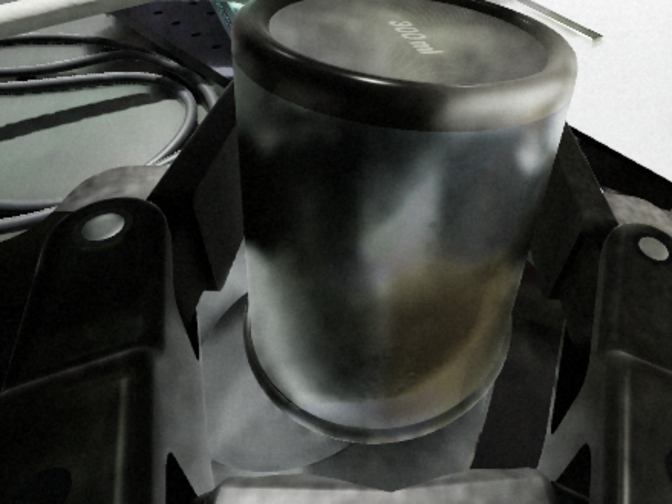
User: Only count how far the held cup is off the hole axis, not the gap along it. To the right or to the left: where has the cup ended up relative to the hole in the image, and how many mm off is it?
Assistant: To the right, 21.2 mm

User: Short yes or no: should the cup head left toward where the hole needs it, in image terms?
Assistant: Yes

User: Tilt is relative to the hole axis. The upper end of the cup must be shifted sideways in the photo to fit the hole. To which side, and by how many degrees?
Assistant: Left, 7.0°

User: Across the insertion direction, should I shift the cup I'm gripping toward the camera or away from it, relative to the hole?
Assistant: I should shift it away from the camera.

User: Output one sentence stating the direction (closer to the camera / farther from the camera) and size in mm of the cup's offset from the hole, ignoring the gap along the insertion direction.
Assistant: The cup is 10.7 mm closer to the camera.

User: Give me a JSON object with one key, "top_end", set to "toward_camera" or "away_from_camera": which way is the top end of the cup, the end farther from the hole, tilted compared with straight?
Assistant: {"top_end": "away_from_camera"}

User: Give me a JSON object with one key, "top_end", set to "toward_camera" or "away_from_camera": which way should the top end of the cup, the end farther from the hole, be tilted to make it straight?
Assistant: {"top_end": "toward_camera"}

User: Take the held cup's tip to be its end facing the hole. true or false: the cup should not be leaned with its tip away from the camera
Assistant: false
